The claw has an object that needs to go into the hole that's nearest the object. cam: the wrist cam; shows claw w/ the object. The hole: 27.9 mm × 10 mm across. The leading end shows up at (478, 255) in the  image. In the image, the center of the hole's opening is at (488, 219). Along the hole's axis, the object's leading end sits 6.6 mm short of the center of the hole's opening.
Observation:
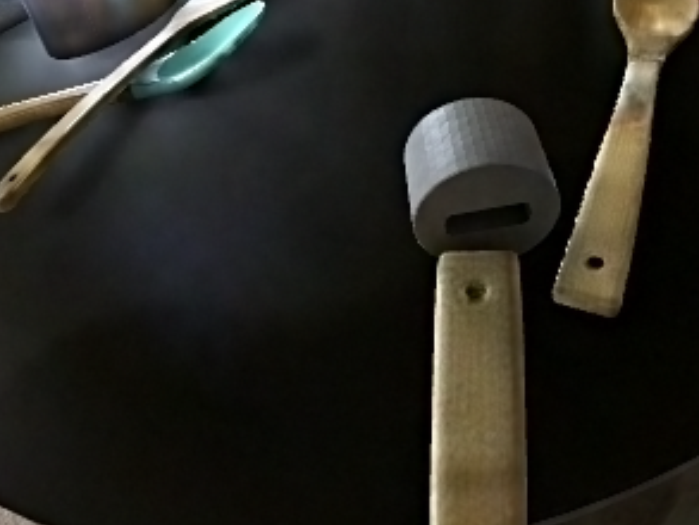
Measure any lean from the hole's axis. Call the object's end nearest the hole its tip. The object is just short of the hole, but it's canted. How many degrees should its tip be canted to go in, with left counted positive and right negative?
+10°

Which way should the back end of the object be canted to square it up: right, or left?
It should be canted right.

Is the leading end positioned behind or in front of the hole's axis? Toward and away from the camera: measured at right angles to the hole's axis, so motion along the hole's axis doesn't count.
Behind

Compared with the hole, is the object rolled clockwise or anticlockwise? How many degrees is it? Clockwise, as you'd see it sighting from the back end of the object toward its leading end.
1 degree clockwise

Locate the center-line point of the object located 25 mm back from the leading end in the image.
(477, 322)

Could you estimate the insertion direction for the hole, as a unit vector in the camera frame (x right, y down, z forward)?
[-0.16, -0.79, 0.60]

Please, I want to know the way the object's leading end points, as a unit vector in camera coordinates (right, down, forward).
[0.01, -0.80, 0.61]

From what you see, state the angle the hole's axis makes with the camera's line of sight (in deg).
49

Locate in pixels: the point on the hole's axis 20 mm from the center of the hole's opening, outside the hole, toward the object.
(500, 269)

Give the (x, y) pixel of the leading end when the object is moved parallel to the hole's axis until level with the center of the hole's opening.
(474, 240)

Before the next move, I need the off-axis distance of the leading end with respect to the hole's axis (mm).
10.2
